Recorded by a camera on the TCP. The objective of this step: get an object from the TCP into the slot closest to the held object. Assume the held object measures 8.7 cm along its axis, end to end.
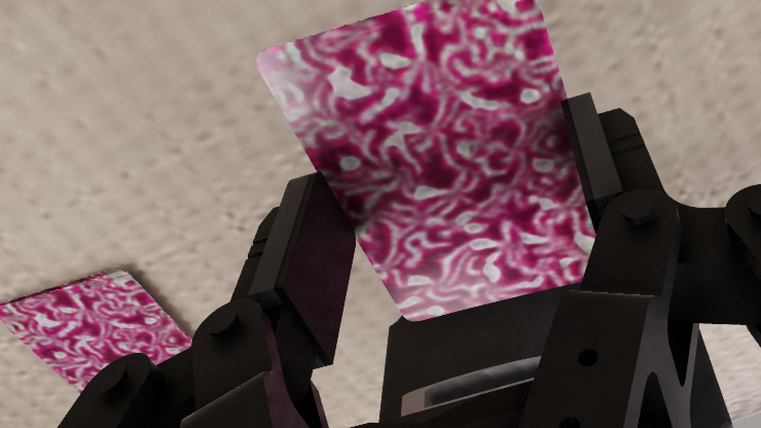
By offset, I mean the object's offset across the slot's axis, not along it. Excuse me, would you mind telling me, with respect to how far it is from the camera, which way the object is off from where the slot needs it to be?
Too far from the camera
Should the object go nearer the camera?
Yes
